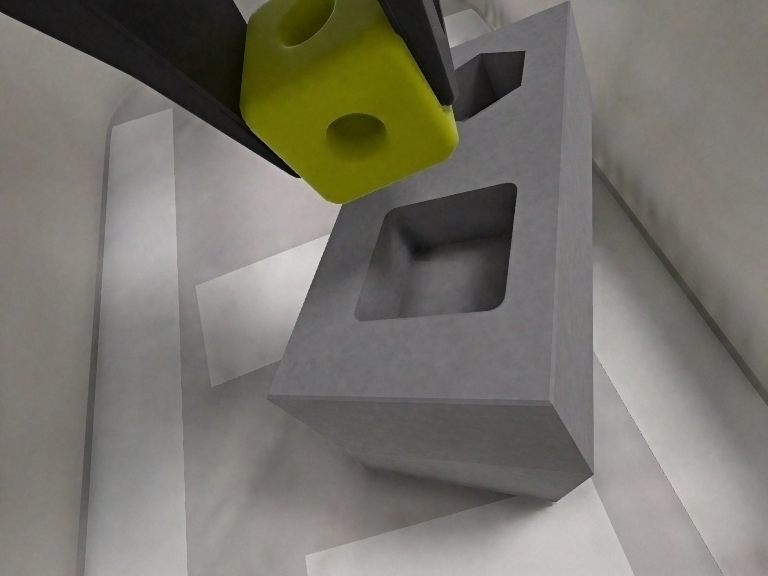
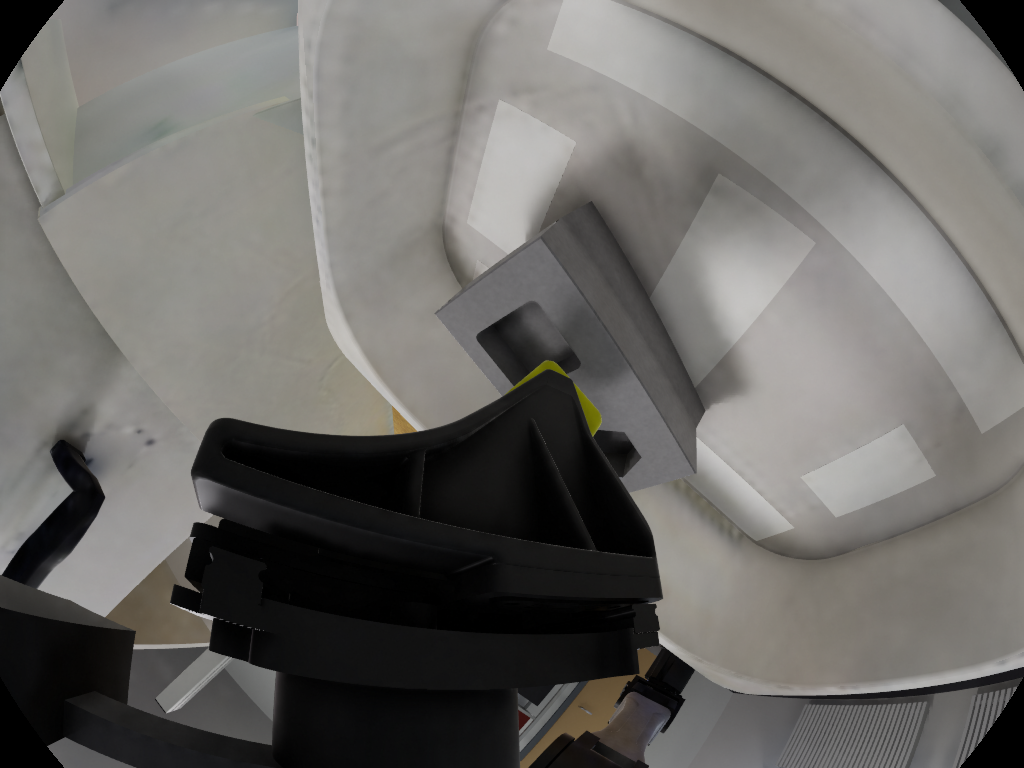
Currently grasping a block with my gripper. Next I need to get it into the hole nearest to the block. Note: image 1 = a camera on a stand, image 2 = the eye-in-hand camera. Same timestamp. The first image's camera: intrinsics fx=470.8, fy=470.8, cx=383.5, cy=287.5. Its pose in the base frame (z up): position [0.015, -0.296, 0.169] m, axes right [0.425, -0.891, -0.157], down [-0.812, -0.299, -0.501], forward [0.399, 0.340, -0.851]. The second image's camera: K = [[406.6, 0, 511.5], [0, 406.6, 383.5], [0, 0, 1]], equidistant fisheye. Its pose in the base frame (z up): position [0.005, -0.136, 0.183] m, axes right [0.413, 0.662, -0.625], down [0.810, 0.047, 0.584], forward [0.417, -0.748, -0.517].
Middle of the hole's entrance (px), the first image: (434, 250)
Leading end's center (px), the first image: (389, 135)
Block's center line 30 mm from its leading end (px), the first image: (314, 31)
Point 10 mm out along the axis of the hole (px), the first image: (416, 222)
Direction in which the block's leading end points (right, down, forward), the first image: [0.47, 0.39, 0.79]
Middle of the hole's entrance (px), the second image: (527, 350)
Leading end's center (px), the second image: (553, 406)
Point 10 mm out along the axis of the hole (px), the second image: (520, 362)
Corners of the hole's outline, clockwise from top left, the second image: (473, 336), (534, 297), (583, 366), (521, 395)
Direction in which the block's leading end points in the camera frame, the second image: [0.49, -0.40, 0.77]
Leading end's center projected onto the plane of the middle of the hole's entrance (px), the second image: (565, 379)
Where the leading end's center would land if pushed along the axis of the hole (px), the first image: (425, 195)

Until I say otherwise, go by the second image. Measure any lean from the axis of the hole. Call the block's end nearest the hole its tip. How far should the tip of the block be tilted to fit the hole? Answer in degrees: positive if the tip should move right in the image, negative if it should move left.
-12.2°

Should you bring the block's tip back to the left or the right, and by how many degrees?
The left, 12.2°

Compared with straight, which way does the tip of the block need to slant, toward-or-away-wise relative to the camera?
Toward the camera

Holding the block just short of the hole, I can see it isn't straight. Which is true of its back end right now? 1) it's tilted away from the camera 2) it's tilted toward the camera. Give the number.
2

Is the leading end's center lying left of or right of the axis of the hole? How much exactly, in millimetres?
Right, 21.0 mm

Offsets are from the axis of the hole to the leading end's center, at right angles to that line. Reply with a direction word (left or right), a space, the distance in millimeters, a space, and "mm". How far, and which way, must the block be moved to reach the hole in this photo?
left 21.0 mm

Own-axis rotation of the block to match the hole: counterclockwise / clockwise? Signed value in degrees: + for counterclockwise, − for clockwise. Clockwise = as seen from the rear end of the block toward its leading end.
-13.8

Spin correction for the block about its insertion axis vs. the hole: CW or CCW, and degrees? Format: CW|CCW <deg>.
CW 13.8

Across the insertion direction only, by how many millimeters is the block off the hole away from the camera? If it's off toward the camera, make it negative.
+4.8 mm

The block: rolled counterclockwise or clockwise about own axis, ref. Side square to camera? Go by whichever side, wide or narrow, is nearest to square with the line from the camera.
Clockwise
